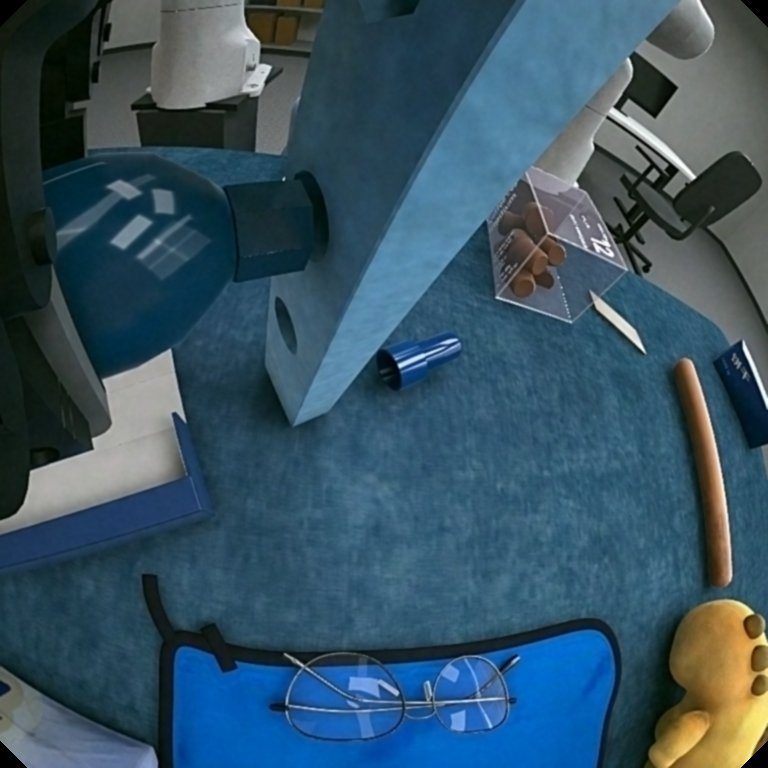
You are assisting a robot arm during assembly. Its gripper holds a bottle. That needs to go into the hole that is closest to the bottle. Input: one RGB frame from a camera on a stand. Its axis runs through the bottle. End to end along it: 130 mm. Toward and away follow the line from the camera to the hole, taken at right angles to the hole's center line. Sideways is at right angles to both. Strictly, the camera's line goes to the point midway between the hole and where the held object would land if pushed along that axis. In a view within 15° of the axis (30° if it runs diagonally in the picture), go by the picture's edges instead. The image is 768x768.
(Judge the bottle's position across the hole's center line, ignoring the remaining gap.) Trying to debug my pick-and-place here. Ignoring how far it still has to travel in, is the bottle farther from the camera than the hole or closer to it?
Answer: Closer
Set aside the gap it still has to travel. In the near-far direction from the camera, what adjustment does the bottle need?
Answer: Move it farther from the camera.
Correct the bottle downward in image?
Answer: No
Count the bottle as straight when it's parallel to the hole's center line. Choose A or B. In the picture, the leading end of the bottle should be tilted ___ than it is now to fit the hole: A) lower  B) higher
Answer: B
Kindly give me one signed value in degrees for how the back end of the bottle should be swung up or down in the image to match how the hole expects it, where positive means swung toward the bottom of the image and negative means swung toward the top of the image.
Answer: +5.2°
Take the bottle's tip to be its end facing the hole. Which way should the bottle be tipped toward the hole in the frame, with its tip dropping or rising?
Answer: rising
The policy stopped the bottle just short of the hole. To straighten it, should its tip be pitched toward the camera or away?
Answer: Its tip should be pitched toward the camera.
